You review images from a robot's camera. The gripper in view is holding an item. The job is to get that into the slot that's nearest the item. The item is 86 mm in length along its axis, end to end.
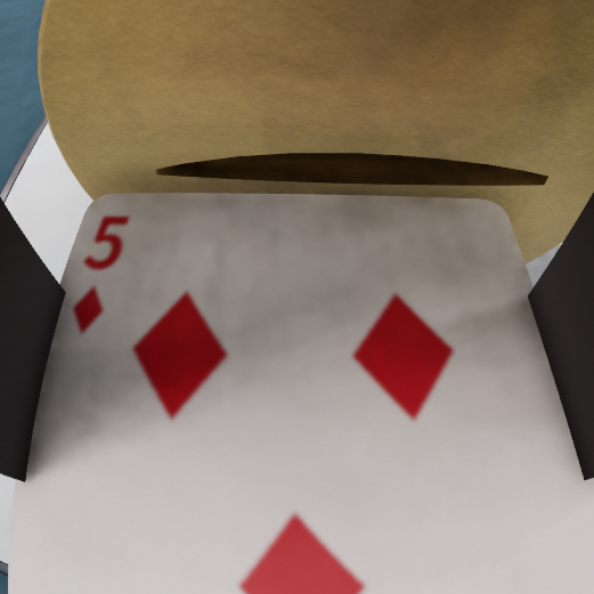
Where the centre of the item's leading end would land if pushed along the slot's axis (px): (296, 152)
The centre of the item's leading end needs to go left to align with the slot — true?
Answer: No
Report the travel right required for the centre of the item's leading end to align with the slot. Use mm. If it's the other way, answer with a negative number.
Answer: 8.2
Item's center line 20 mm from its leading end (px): (289, 351)
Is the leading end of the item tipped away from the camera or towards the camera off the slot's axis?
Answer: Away
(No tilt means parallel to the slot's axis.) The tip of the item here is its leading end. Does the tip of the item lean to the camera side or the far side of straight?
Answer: It leans to the far side, by 3°.
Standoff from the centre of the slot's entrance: 7.8 mm
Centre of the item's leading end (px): (292, 198)
